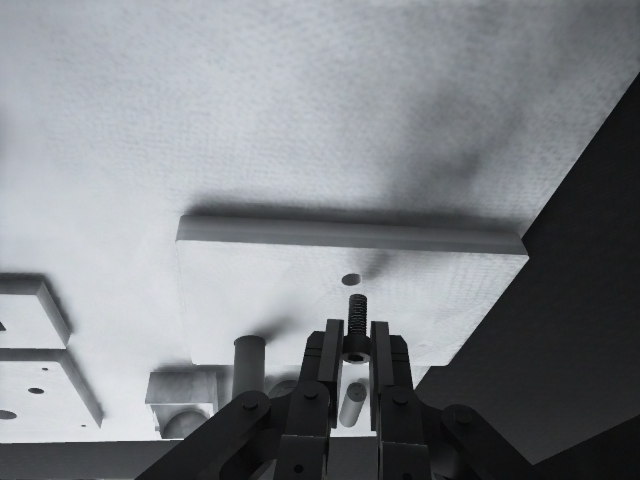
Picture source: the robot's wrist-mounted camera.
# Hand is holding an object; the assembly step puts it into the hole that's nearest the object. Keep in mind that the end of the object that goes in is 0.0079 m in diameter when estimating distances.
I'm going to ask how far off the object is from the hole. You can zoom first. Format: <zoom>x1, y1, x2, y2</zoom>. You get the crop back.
<zoom>300, 240, 440, 380</zoom>
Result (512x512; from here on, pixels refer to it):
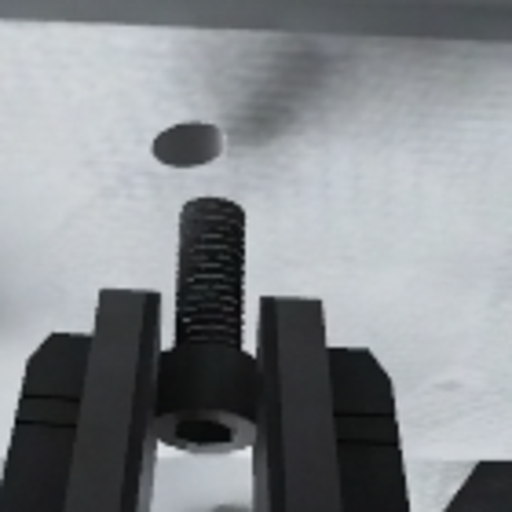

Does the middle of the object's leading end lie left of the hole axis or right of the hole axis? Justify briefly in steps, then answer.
Leading end at (212, 211), hole at (189, 145)
Gap along the axis ≈ 8.2 mm
Pushed straight in, it lands at (204, 155)
Its miss has a component of 13.3 px right
Scale that way ≈ 8.19 px/mm
Offset = 13.3 / 8.19 = 1.6 mm
Final answer: right

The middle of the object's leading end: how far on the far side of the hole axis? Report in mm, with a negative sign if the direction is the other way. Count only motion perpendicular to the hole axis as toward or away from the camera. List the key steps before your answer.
Leading end at (212, 211), hole at (189, 145)
Gap along the axis ≈ 8.2 mm
Pushed straight in, it lands at (204, 155)
Its miss has a component of 11.8 px farther from the camera
Scale that way ≈ 4.78 px/mm
Offset = 11.8 / 4.78 = 2.5 mm
Final answer: 2.5

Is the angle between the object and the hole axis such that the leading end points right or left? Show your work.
Leading end at (212, 211)
20 mm back along its center line: (207, 366)
If it were straight, that would be at (233, 361)
The difference has a component of 26.8 px left
At about 8.95 px/mm, that's 26.8 / 8.95 = 3.0 mm
Its back end leans asin(3.0 / 20) = 9° that way, so its leading end points right
Final answer: right
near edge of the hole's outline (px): (186, 123)
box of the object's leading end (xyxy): [179, 194, 245, 228]
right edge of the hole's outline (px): (226, 140)
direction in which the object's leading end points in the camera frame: [0.08, -0.79, 0.60]
